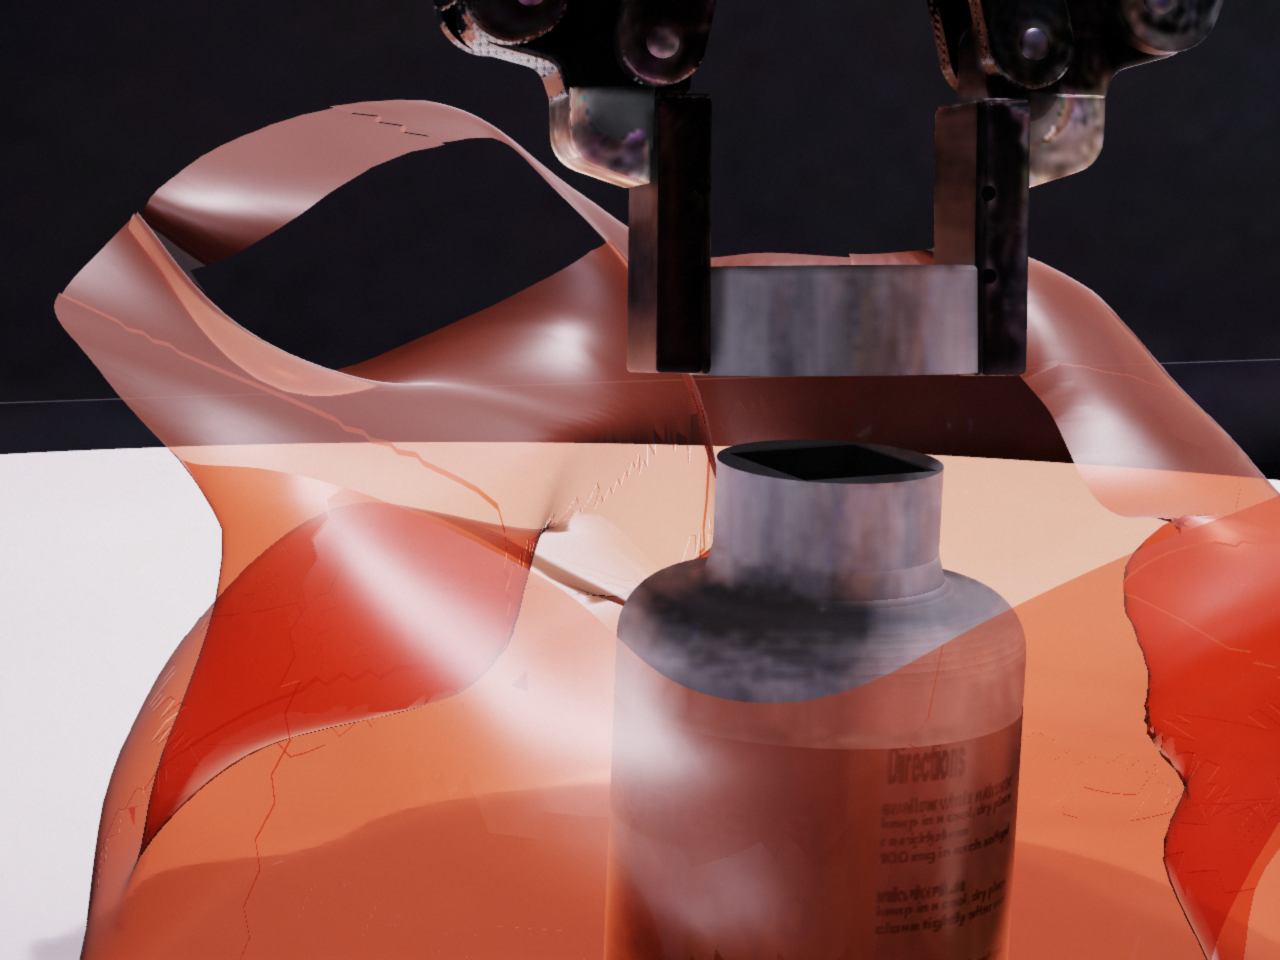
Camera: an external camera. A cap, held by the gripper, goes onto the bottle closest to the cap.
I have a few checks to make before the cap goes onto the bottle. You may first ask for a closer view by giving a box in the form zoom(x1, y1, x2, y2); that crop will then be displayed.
zoom(640, 110, 1070, 540)
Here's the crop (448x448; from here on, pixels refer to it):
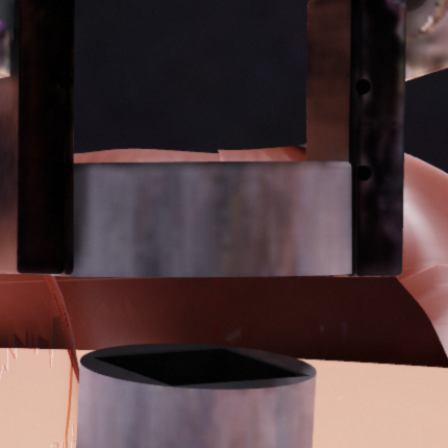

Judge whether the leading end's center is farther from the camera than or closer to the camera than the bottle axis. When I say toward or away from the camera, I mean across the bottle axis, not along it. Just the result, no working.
Farther

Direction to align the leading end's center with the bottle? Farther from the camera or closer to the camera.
Closer

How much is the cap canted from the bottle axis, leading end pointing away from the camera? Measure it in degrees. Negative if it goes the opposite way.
-9

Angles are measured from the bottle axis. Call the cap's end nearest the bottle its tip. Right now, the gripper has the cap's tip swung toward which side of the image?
Right

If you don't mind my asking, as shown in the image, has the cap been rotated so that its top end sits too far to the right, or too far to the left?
Its top end sits 3° too far to the left.

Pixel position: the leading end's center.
[201, 274]

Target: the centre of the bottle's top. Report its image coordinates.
[197, 365]

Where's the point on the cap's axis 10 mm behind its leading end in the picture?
[201, 197]

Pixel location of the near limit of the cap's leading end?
[200, 277]

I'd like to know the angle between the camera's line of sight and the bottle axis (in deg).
79

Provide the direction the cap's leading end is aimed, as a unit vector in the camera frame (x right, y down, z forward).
[0.01, 1.00, 0.05]

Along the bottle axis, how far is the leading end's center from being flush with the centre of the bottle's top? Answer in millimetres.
11.7 mm

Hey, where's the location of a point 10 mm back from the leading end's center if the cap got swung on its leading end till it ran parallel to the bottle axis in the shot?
[205, 198]

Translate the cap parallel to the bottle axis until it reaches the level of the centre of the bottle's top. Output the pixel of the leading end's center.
[197, 362]

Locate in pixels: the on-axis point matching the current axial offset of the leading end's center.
[202, 276]
